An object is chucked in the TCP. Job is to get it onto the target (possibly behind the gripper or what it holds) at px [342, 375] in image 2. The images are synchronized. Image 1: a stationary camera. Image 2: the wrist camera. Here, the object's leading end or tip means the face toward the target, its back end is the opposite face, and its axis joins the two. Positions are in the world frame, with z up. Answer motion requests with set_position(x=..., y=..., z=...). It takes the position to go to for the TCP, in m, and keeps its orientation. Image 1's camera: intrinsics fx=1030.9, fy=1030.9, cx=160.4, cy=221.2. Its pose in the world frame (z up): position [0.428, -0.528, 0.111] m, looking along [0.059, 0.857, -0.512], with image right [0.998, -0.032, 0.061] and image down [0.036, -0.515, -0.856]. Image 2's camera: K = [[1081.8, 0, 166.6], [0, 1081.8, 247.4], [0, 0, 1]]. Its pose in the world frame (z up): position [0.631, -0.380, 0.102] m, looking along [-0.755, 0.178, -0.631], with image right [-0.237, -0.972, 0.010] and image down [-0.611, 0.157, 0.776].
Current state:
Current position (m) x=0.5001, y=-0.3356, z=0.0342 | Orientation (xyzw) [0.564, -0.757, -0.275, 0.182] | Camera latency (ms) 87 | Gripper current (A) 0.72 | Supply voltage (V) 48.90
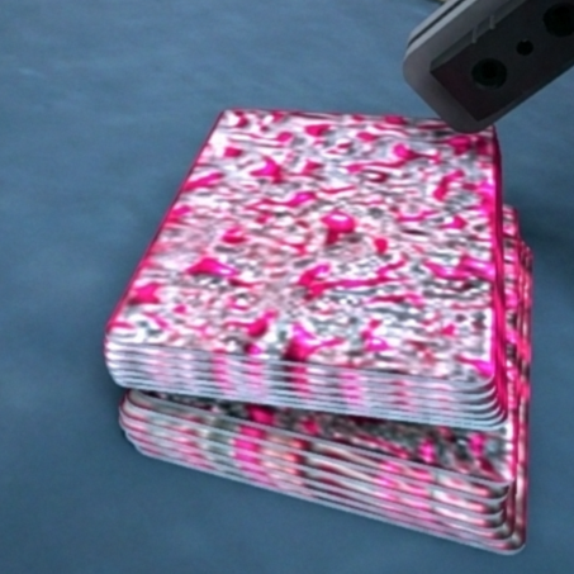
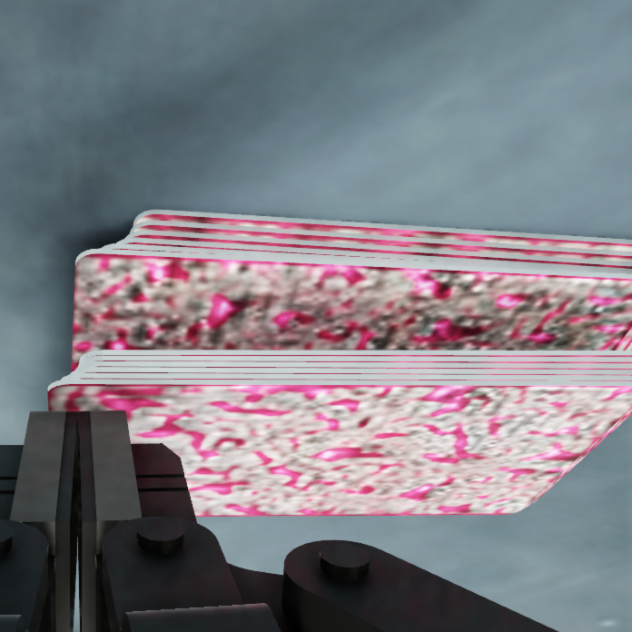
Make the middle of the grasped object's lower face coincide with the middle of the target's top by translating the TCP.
set_position(x=0.5049, y=-0.3366, z=0.0267)
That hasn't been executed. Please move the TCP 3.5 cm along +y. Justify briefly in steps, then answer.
Now at x=0.5001, y=-0.3356, z=0.0342
Move by x=0.0000, y=0.0350, z=0.0000
x: 0.5001 + 0.0000 = 0.5001
y: -0.3356 + 0.0350 = -0.3006
z: 0.0342 + 0.0000 = 0.0342
=> set_position(x=0.5001, y=-0.3006, z=0.0342)
